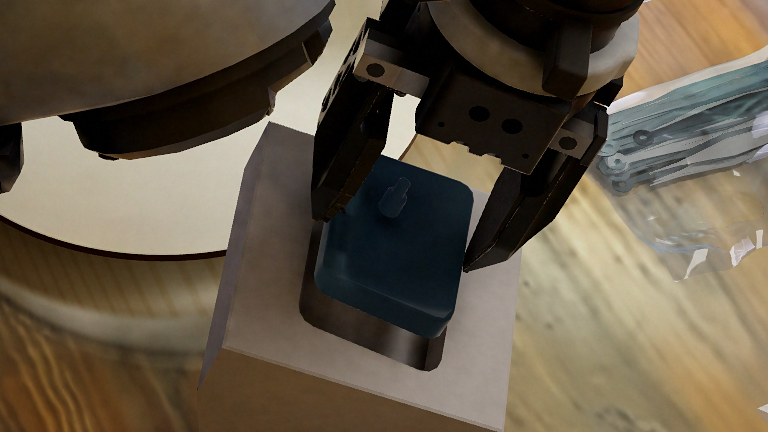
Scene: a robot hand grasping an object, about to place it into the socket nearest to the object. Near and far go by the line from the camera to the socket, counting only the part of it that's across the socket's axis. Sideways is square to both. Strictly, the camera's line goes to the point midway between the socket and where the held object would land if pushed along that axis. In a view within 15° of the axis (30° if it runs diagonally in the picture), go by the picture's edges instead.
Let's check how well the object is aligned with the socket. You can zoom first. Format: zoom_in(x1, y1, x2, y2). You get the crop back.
zoom_in(180, 72, 540, 432)
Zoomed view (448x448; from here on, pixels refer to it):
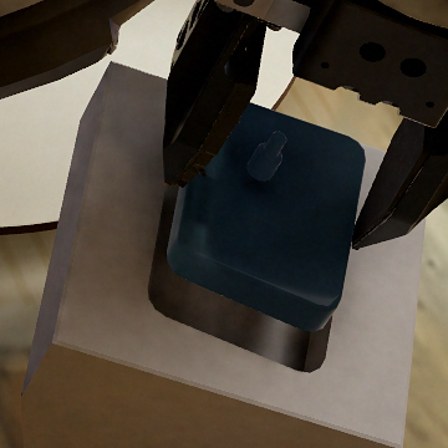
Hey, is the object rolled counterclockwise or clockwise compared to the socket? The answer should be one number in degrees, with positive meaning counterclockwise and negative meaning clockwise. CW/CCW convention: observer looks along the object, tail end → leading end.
-1
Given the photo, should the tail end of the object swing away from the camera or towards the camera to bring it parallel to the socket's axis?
towards
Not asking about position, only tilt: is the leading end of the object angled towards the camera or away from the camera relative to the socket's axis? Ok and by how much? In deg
towards, 3 deg
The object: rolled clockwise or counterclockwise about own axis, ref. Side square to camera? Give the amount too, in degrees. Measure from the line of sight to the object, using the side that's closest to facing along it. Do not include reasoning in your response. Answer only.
counterclockwise, 17 deg
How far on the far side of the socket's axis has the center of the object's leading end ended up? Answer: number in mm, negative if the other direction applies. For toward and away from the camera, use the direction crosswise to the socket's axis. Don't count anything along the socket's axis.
2.8
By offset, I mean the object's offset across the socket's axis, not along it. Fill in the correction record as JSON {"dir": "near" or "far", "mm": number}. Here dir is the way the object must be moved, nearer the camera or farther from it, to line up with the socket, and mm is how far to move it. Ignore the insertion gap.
{"dir": "near", "mm": 2.8}
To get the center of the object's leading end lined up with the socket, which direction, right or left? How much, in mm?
right, 2.0 mm
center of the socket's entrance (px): (251, 249)
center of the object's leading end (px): (260, 222)
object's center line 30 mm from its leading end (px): (302, 154)
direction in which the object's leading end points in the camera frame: [-0.35, 0.58, 0.74]
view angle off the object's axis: 42 deg
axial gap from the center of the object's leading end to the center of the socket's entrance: 7.9 mm
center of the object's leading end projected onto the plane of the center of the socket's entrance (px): (250, 238)
